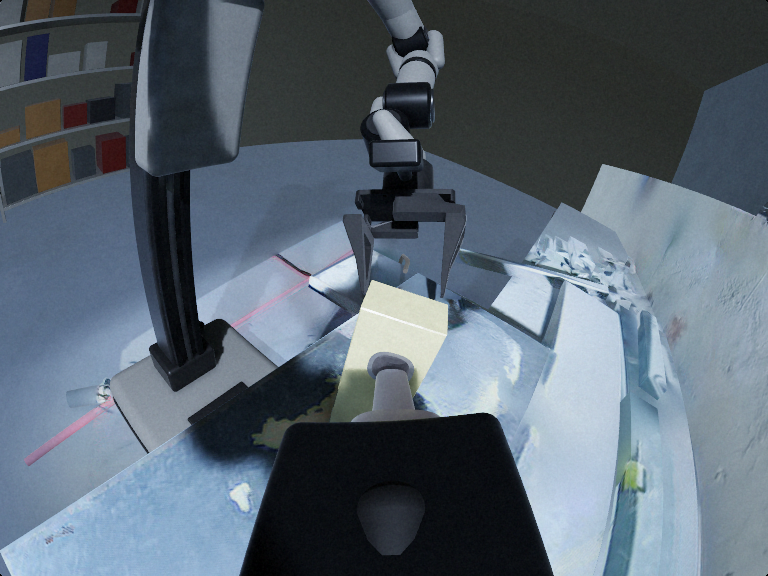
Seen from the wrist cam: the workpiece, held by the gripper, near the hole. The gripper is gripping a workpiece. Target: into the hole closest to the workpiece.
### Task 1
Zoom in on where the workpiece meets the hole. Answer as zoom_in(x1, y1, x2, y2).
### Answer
zoom_in(340, 320, 440, 420)
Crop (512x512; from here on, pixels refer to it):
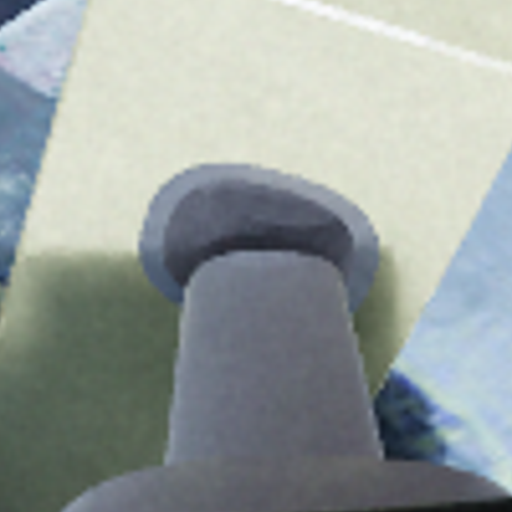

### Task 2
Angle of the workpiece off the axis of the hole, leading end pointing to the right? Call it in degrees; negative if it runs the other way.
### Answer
-14

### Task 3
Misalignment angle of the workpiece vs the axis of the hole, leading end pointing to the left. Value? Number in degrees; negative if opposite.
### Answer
14
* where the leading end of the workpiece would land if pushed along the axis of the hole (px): x=273, y=238
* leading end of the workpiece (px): x=262, y=289

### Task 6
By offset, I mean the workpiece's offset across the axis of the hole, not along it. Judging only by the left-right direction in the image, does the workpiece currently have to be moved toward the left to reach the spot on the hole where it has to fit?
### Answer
Yes

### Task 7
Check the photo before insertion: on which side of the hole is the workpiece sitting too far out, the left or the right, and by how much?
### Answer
The right, 1 mm

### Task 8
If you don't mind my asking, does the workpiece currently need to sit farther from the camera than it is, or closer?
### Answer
farther

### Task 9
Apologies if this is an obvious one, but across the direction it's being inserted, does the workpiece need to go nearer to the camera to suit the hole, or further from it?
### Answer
further

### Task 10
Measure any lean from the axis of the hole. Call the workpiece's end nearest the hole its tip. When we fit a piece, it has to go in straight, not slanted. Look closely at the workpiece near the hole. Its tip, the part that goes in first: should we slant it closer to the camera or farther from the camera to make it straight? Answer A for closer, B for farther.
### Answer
B
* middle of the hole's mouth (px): x=257, y=253
